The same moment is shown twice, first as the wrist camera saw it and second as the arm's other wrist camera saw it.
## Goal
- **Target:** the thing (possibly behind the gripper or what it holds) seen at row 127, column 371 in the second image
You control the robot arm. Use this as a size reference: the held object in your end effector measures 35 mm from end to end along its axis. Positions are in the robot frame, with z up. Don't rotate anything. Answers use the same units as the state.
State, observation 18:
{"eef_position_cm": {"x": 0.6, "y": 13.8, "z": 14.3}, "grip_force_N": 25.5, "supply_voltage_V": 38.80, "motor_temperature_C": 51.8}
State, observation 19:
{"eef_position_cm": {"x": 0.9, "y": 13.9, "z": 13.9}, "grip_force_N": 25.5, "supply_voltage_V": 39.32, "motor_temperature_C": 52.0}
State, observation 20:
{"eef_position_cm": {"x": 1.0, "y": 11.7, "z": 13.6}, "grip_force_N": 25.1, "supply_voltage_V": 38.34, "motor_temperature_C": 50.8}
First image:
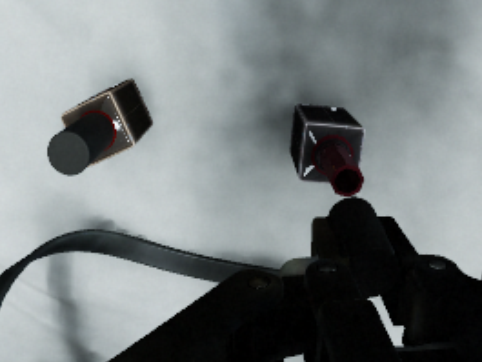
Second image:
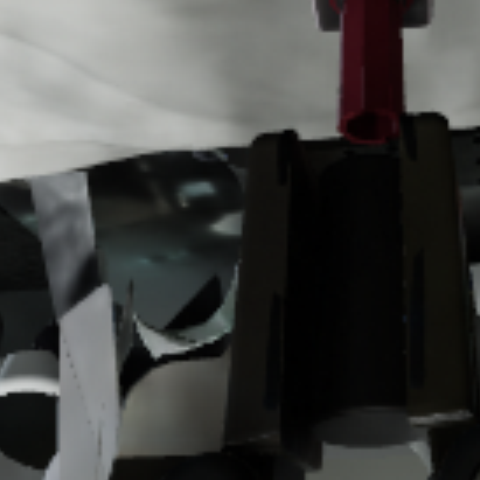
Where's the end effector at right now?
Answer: {"x": 1.0, "y": 11.7, "z": 13.6}

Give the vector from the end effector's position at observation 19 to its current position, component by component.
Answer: {"x": 0.1, "y": -2.2, "z": -0.3}

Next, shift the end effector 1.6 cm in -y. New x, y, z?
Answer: {"x": 1.0, "y": 10.1, "z": 13.6}

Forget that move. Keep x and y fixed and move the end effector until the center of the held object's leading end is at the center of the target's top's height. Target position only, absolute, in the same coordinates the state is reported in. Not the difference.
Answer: {"x": 1.0, "y": 11.7, "z": 12.1}
